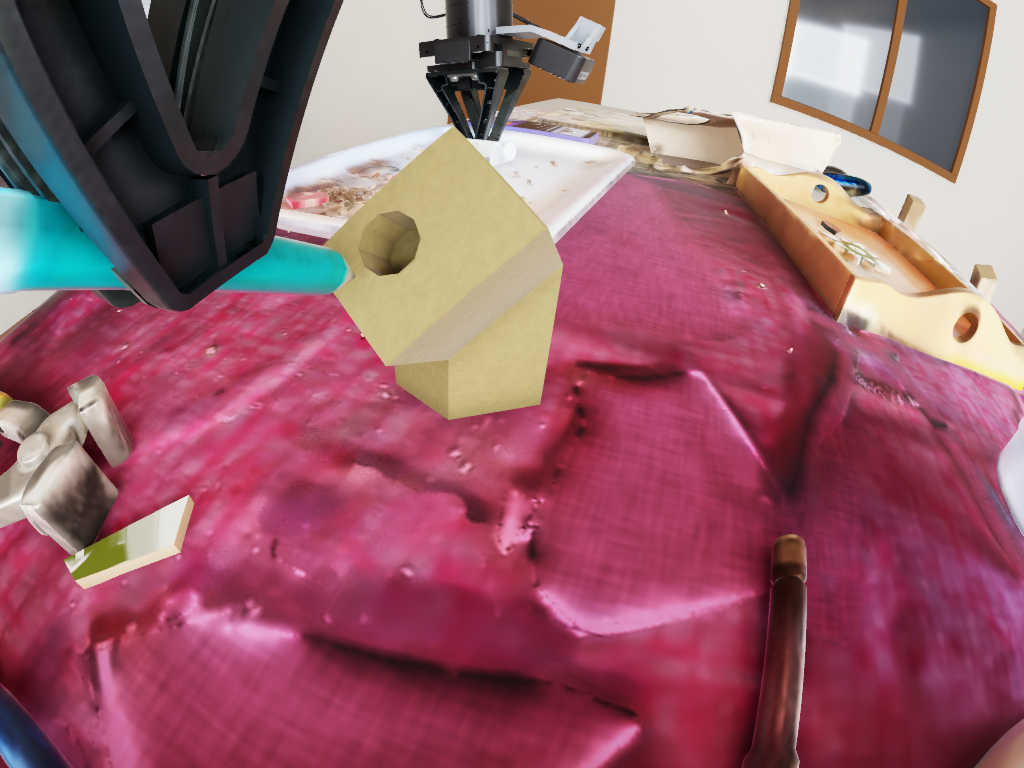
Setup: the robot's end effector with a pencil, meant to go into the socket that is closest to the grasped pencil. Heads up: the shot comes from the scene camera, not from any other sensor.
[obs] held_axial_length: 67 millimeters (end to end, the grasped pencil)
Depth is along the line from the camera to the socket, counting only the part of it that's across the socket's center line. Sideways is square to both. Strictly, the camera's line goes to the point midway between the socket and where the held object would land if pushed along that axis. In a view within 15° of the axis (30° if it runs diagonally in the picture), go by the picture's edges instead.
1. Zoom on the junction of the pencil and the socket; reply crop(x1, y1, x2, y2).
crop(250, 160, 490, 400)
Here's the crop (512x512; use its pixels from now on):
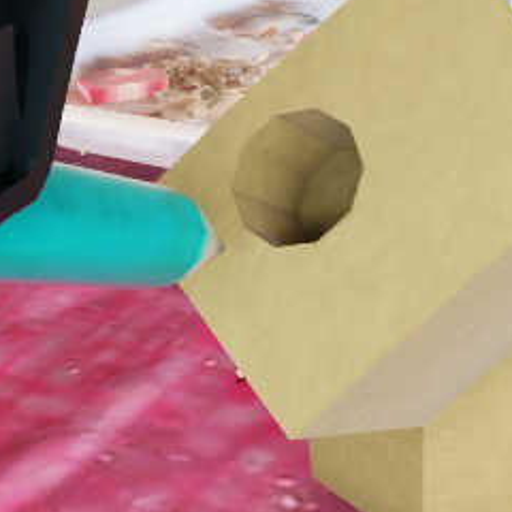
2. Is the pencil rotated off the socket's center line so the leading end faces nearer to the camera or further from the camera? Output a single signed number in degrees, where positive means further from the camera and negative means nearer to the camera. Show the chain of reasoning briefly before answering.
Leading end at (220, 248)
20 mm back along its center line: (60, 226)
If it were straight, that would be at (58, 207)
The difference has a component of 7.7 px nearer to the camera
At about 12.55 px/mm, that's 7.7 / 12.55 = 0.6 mm
Its tail end leans asin(0.6 / 20) = 2° that way, so its leading end points further from the camera
So: 2
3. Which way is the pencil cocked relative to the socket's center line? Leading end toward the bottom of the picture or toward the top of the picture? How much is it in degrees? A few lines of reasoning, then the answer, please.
Leading end at (220, 248)
20 mm back along its center line: (60, 226)
If it were straight, that would be at (58, 207)
The difference has a component of 17.3 px toward the bottom of the picture
At about 17.13 px/mm, that's 17.3 / 17.13 = 1.0 mm
Its tail end leans asin(1.0 / 20) = 3° that way, so its leading end points toward the top of the picture
So: 3° up
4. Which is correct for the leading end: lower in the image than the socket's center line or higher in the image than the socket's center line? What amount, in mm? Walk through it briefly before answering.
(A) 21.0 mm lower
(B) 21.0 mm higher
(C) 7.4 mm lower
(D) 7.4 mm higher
Leading end at (220, 248), socket at (295, 177)
Gap along the axis ≈ 9.6 mm
Pushed straight in, it lands at (275, 263)
Its miss has a component of 87.8 px toward the bottom of the picture
Scale that way ≈ 11.81 px/mm
Offset = 87.8 / 11.81 = 7.4 mm
So: C
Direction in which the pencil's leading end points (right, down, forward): [0.17, -0.14, 0.98]
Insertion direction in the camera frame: [0.18, -0.08, 0.98]
